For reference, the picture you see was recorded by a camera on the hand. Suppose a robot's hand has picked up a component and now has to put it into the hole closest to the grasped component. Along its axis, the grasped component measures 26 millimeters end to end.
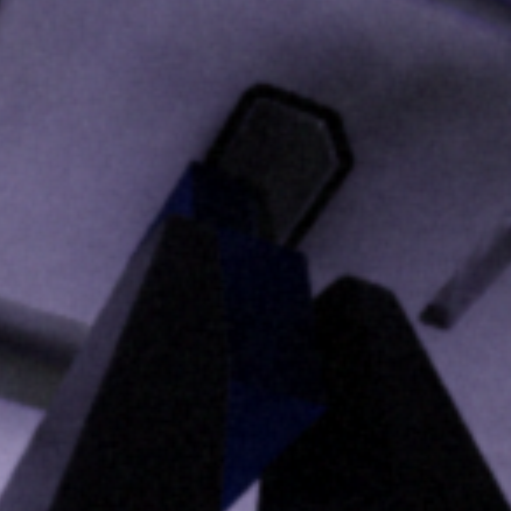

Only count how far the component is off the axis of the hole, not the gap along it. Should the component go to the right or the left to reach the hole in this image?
The right

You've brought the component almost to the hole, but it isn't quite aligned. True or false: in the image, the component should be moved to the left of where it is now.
False

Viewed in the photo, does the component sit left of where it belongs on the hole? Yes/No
Yes

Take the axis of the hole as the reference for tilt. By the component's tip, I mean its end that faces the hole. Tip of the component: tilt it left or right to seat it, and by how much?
Left by 3°

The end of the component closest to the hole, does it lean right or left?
It leans right.

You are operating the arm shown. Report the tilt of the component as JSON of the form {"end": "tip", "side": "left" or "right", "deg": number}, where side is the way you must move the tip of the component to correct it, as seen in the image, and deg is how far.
{"end": "tip", "side": "left", "deg": 3}

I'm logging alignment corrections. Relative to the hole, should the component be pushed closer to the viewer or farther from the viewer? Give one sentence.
It should be pushed closer to the viewer.

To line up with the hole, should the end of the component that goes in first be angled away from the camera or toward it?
away

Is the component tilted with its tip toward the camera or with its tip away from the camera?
It's tilted 6° with its tip toward the camera.

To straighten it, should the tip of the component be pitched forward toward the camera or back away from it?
The tip should be pitched back away from the camera.
